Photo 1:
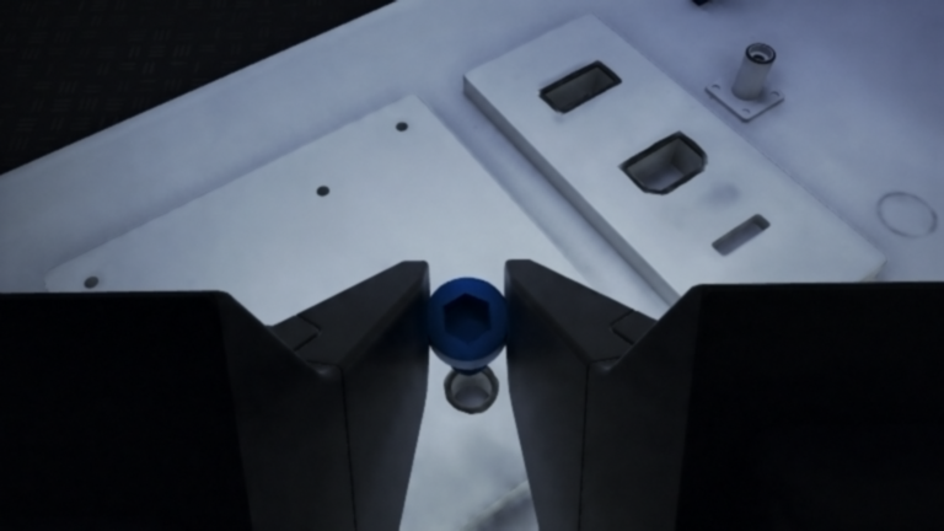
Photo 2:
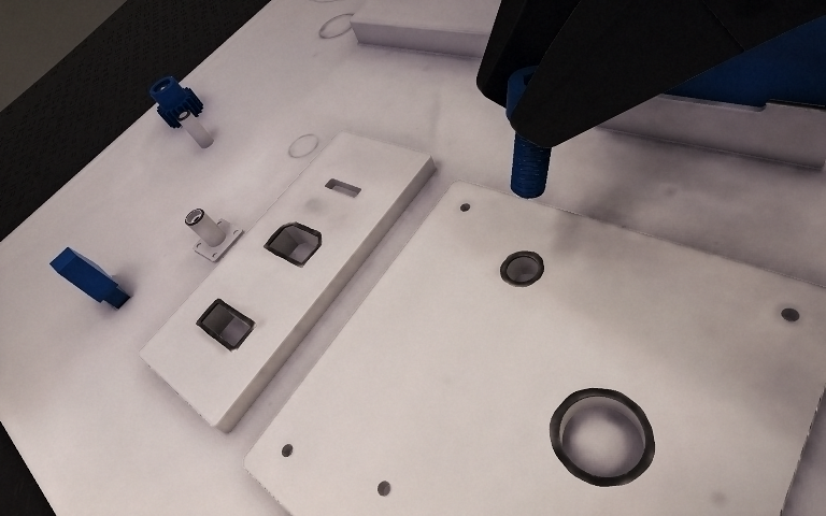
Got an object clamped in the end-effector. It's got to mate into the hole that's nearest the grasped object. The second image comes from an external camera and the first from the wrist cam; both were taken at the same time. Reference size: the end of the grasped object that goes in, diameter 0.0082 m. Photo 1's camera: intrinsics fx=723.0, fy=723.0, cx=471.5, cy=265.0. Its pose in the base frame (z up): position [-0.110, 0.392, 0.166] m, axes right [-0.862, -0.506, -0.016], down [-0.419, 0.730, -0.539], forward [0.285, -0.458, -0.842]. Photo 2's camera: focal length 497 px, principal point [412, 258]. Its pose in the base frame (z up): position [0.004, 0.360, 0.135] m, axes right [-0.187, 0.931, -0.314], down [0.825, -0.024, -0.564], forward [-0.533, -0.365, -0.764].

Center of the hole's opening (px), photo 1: [471, 386]
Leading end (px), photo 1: [468, 353]
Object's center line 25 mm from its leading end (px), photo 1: [467, 322]
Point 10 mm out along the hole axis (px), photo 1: [470, 368]
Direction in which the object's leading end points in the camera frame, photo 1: [0.00, 0.30, 0.95]
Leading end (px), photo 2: [527, 188]
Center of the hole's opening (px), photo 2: [522, 268]
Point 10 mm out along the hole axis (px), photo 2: [516, 248]
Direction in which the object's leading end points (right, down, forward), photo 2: [0.08, 0.67, 0.74]
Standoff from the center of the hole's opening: 30 mm
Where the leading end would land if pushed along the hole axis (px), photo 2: [542, 259]
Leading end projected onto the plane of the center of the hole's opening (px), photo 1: [471, 413]
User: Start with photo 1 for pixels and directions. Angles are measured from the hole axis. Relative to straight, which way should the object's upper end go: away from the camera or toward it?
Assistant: Its upper end should go away from the camera.
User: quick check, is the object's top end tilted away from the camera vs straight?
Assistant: no
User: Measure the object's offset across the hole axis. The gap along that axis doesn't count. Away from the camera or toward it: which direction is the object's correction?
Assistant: Away from the camera.
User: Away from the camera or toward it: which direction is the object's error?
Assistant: Toward the camera.
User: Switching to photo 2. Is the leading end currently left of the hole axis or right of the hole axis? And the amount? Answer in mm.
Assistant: Right, 6 mm
